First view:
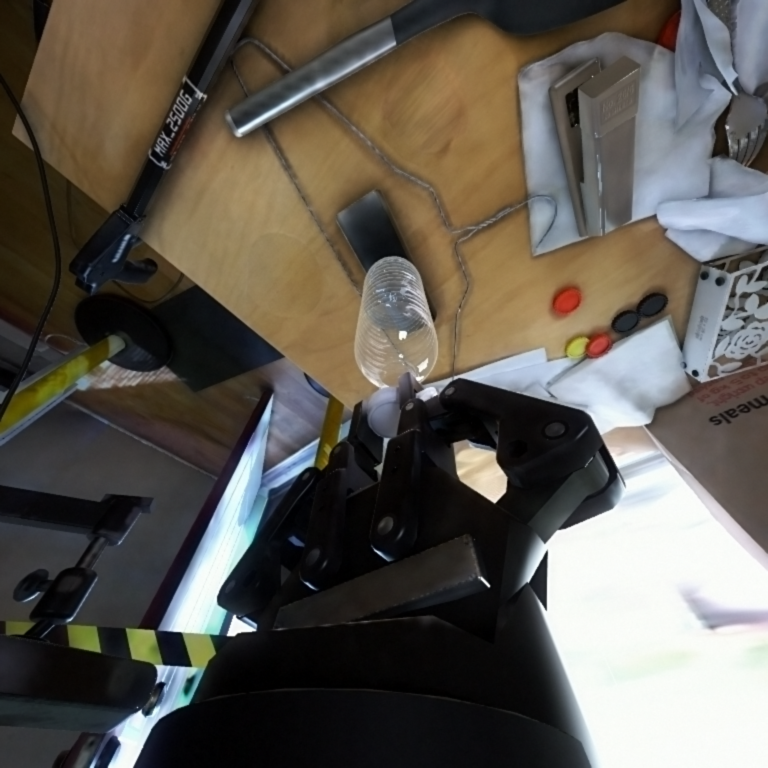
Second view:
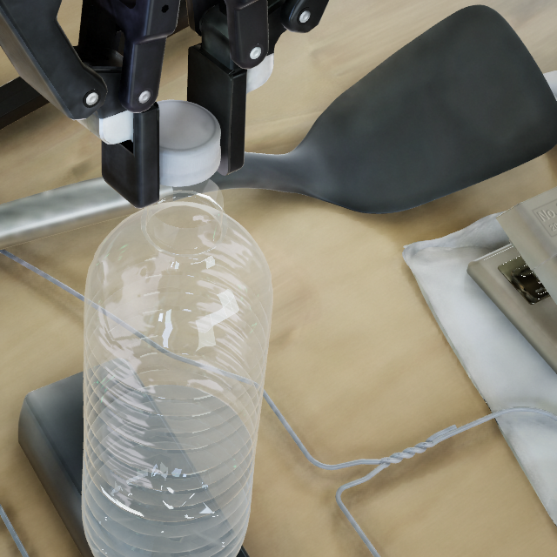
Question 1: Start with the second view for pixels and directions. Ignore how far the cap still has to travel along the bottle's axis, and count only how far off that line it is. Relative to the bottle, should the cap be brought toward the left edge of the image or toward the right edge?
It should be brought toward the right edge.
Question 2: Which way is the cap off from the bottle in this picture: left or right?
left
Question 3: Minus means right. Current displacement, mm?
4.2 mm
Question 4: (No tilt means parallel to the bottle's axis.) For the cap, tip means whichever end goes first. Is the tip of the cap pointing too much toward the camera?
Yes
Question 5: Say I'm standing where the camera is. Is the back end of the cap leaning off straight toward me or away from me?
Away
